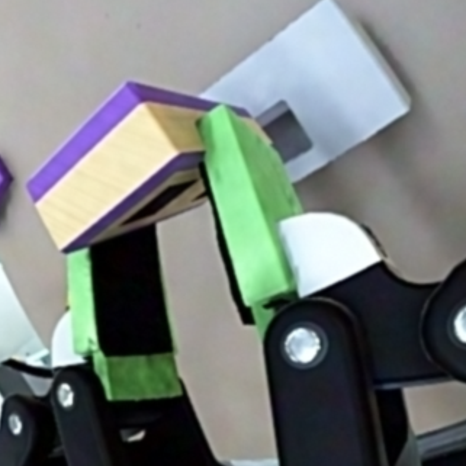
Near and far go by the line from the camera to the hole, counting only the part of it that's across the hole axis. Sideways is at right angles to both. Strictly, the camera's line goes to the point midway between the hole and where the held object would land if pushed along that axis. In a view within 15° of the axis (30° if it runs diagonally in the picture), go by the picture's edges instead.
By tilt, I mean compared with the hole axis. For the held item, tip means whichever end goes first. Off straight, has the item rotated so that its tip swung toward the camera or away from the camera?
Away from the camera
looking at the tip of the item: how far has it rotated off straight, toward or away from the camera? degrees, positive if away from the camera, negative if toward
+11°
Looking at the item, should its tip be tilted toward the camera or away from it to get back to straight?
toward
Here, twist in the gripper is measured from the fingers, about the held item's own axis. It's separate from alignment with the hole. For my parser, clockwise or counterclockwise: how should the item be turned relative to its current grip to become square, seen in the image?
clockwise
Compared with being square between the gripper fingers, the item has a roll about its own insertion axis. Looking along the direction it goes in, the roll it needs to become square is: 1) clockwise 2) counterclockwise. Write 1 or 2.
1
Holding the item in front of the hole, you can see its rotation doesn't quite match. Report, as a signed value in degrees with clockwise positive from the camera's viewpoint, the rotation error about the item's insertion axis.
-8 degrees
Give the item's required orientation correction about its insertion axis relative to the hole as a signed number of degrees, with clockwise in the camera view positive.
8°
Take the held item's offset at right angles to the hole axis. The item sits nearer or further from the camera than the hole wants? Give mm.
Further, 6.6 mm.
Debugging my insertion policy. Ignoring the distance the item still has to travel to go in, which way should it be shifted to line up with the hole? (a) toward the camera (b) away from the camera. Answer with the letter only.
a
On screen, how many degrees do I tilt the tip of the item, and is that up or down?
4°, up
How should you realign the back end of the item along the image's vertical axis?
Tilt it down
